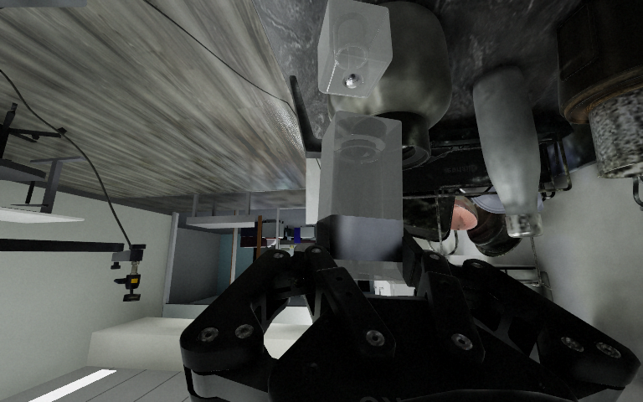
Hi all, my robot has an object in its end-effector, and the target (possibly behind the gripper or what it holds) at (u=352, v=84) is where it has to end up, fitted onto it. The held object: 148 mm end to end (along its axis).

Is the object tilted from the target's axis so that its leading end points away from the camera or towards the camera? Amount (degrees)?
Towards, 1.3°
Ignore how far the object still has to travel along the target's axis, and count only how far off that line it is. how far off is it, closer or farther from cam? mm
farther, 3 mm
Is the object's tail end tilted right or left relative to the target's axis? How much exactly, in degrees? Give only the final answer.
Left, 4.0°
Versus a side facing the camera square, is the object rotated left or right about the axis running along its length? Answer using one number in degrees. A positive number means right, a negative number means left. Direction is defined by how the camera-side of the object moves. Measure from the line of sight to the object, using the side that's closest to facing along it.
19.8
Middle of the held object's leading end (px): (358, 130)
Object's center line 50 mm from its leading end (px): (356, 195)
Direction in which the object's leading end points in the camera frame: [0.05, -0.98, 0.19]
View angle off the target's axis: 52.3°
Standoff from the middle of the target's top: 38 mm
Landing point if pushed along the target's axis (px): (356, 86)
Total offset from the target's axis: 4 mm
